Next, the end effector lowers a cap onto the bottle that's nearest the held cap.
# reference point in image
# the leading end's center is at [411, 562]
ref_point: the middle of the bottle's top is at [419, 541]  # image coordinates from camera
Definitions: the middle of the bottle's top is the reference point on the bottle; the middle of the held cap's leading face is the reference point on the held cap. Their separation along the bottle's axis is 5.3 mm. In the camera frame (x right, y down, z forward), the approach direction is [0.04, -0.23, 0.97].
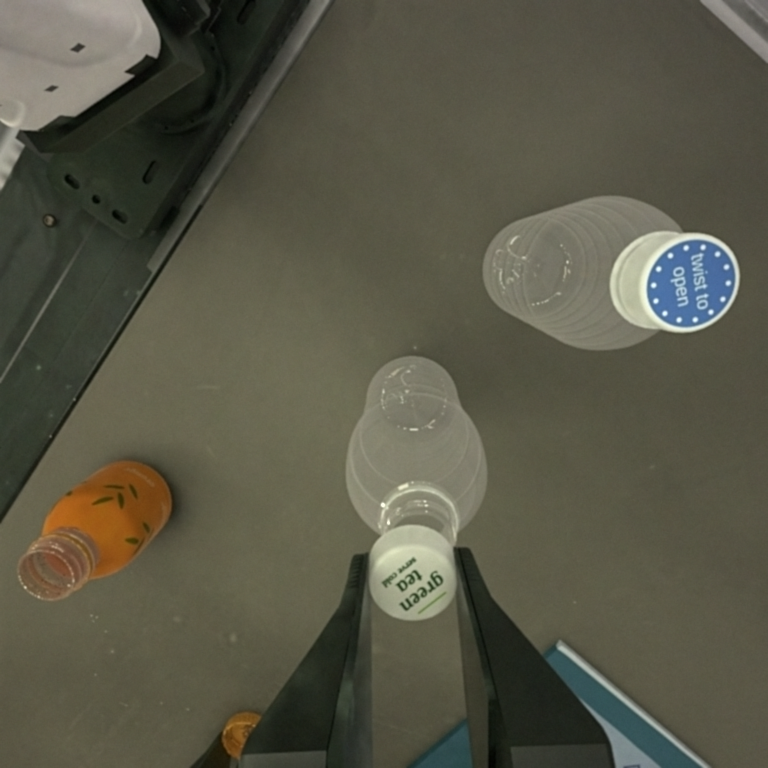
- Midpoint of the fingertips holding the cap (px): [413, 586]
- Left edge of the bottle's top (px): [385, 542]
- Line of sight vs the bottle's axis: 30 degrees
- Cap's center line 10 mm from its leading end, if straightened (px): [412, 579]
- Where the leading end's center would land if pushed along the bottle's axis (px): [411, 554]
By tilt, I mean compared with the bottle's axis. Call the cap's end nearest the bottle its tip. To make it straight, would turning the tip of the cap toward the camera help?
No
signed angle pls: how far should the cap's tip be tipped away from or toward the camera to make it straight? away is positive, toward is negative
+3°
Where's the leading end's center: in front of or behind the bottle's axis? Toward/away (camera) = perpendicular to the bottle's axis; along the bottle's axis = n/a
Behind
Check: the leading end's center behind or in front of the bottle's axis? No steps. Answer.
Behind
